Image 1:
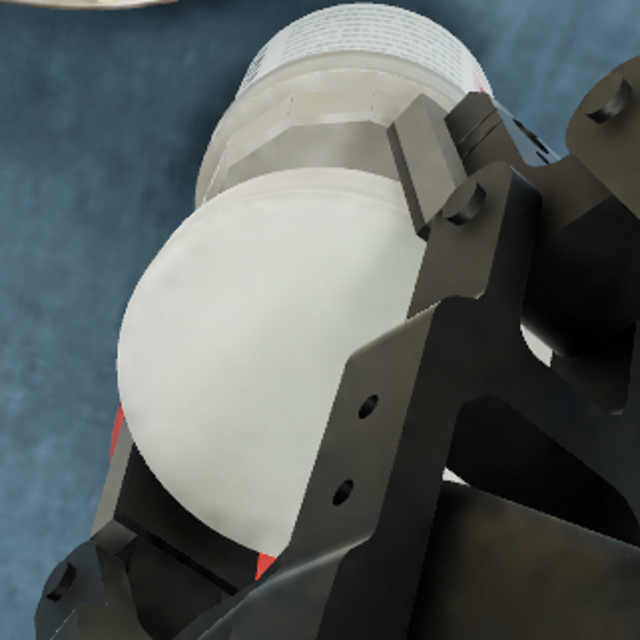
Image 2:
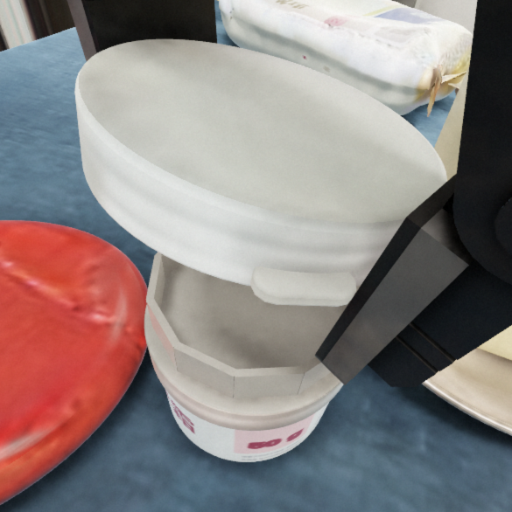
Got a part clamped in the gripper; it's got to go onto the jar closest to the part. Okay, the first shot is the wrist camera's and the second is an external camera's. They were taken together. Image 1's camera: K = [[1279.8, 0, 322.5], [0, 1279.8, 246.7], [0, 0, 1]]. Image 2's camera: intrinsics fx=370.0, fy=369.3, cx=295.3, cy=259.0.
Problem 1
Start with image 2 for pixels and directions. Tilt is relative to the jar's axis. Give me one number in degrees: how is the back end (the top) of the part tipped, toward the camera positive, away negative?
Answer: -3°
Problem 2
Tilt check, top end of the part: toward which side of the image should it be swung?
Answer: Left
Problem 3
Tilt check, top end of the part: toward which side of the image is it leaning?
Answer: Right
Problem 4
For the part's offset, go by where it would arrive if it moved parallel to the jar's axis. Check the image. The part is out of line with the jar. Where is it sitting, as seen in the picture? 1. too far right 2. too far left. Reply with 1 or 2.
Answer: 2
